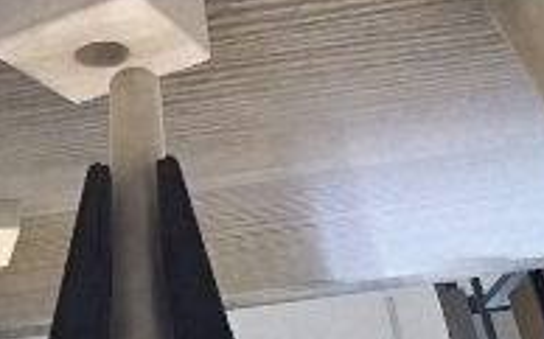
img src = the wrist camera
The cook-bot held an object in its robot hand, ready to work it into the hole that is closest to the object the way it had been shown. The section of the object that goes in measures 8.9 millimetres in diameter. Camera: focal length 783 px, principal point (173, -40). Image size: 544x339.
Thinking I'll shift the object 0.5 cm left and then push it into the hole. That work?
Not yet. Swing the object's back end 18° away from the camera, pivoting on its leading end. Then make that move, and guide it straight in.

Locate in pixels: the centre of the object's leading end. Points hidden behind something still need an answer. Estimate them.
(134, 83)

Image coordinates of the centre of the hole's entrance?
(102, 56)

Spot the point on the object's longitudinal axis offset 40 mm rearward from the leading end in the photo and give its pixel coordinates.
(144, 300)

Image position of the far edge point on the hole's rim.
(103, 69)

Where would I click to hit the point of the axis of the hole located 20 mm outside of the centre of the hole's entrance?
(107, 165)

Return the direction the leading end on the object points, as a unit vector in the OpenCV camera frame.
[-0.07, -0.60, 0.79]

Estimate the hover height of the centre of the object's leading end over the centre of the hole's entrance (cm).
0.5 cm

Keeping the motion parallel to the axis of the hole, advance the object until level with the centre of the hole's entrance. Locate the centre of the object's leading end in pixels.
(132, 55)

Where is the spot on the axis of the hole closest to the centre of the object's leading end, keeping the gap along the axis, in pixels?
(103, 84)
